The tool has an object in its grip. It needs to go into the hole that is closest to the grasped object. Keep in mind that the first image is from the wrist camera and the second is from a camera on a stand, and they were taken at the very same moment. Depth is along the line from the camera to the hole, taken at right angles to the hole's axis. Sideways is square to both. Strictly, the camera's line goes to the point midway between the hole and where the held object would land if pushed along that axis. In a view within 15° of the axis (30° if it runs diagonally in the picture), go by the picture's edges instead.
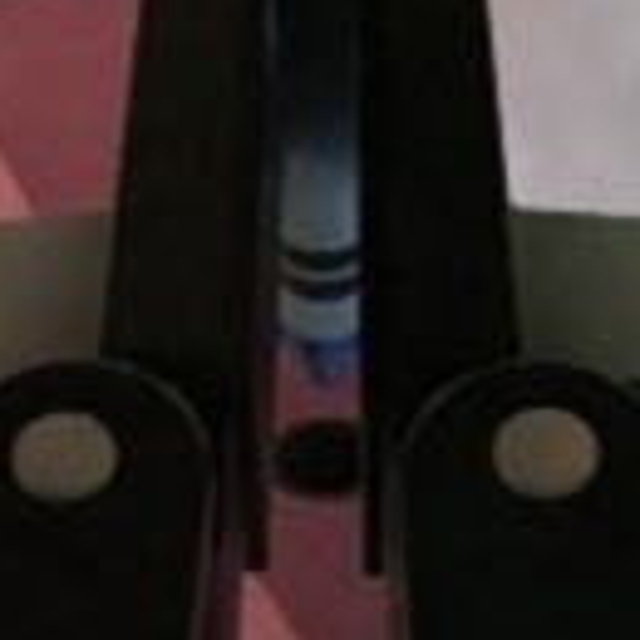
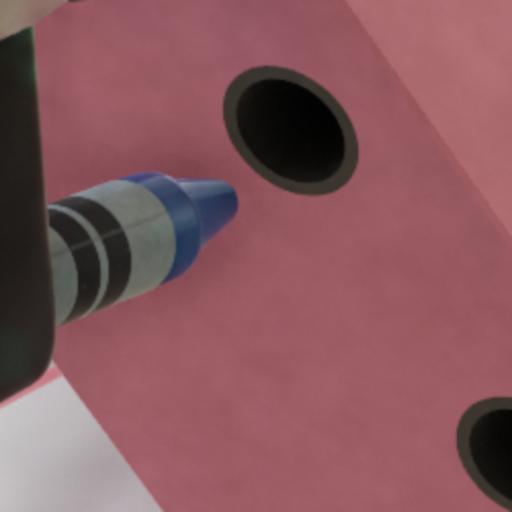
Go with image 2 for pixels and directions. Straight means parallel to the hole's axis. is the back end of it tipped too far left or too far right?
left
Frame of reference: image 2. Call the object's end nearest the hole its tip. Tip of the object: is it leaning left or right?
Right.
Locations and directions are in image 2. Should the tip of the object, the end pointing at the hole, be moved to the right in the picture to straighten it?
No
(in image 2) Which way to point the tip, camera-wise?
Toward the camera.
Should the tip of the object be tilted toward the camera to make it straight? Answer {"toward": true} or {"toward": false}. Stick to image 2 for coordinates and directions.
{"toward": true}
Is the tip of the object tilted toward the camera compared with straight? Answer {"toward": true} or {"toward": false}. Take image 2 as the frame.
{"toward": false}
